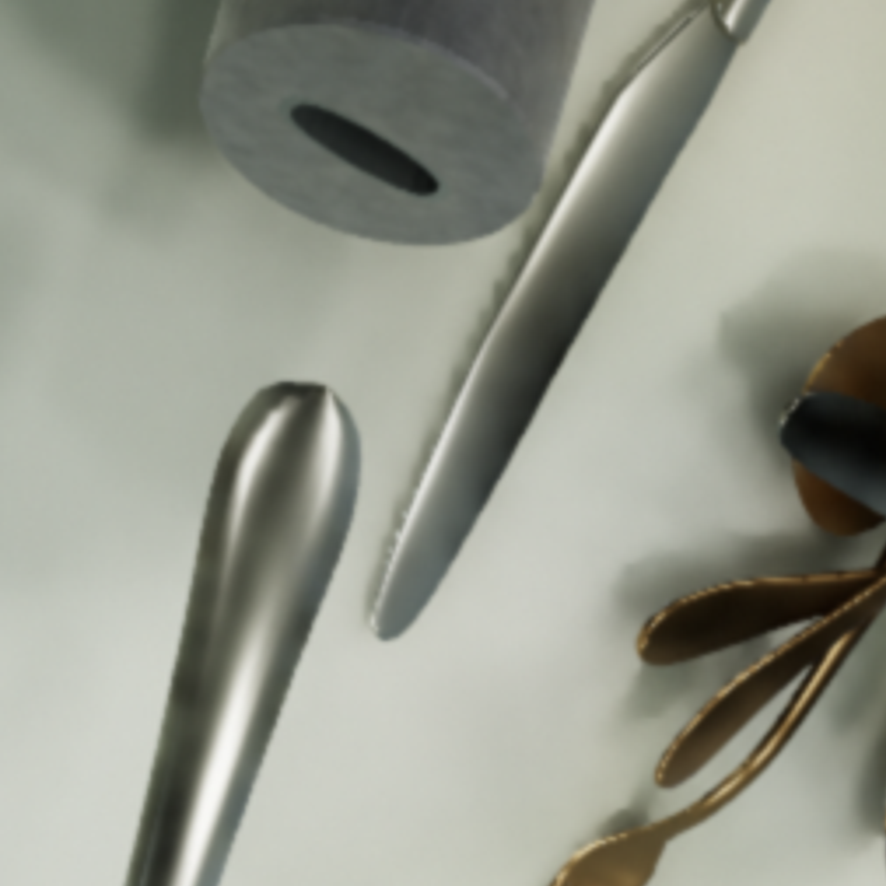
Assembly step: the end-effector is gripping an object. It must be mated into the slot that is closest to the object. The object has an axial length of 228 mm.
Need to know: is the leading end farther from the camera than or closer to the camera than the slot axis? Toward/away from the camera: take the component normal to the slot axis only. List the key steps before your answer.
Leading end at (316, 387), slot at (366, 151)
Gap along the axis ≈ 28.0 mm
Pushed straight in, it lands at (388, 134)
Its miss has a component of 22.7 px closer to the camera
Scale that way ≈ 5.28 px/mm
Offset = 22.7 / 5.28 = 4.3 mm
So: closer
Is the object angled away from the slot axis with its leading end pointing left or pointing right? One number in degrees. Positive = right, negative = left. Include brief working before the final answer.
Leading end at (316, 387)
30 mm back along its center line: (241, 654)
If it were straight, that would be at (239, 654)
The difference has a component of 1.4 px right
At about 9.15 px/mm, that's 1.4 / 9.15 = 0.2 mm
Its tail end leans asin(0.2 / 30) = 0° that way
So: 0
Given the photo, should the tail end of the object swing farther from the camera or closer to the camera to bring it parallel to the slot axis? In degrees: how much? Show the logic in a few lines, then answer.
If it were straight, the object would be seen about 72° from end-on
It's seen about 71° from end-on
Its tail end leans 72 - 71 = 1° closer to the camera, so its leading end points farther from the camera
So: farther, 1 degree
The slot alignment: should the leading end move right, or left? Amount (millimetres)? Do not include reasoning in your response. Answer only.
left, 1.8 mm
